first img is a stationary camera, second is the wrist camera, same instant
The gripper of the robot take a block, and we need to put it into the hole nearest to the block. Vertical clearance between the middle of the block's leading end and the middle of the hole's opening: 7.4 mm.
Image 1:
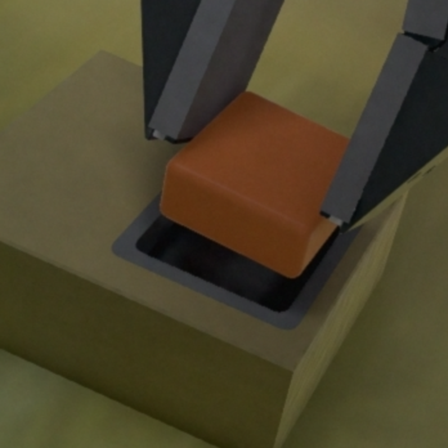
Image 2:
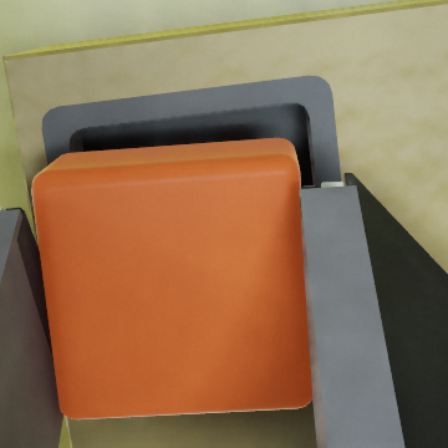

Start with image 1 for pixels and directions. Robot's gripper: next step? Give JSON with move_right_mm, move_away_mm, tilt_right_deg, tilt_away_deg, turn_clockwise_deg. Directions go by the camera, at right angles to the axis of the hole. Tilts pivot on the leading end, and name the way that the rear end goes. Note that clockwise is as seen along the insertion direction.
{"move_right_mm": -2.3, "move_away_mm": -0.3, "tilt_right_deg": -1, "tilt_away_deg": 0, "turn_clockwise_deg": -3}

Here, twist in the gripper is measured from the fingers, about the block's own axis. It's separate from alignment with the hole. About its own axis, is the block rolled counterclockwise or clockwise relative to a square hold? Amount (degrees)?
0°
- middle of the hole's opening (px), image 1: (246, 231)
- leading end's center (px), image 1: (262, 206)
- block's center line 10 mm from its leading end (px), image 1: (271, 170)
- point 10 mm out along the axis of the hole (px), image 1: (253, 196)
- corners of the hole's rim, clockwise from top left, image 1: (212, 156), (350, 216), (284, 315), (130, 247)
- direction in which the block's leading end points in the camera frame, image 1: [-0.29, 0.75, 0.59]
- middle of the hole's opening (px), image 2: (202, 232)
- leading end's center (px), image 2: (184, 257)
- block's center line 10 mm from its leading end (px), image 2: (177, 283)
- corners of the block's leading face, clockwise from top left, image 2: (57, 152), (293, 134), (308, 359), (84, 371)
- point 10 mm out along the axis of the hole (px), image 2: (197, 254)
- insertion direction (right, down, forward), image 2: [0.03, -0.18, 0.98]
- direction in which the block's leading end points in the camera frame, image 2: [0.05, -0.18, 0.98]
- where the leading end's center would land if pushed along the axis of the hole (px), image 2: (188, 240)
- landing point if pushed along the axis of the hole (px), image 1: (257, 232)

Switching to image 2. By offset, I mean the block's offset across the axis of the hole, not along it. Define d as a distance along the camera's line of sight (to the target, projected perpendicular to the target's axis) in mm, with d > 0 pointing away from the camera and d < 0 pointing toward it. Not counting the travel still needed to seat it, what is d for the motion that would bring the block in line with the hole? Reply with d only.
-2

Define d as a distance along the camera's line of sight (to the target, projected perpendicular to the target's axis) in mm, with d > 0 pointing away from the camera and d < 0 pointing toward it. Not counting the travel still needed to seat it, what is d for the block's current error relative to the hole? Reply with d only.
2
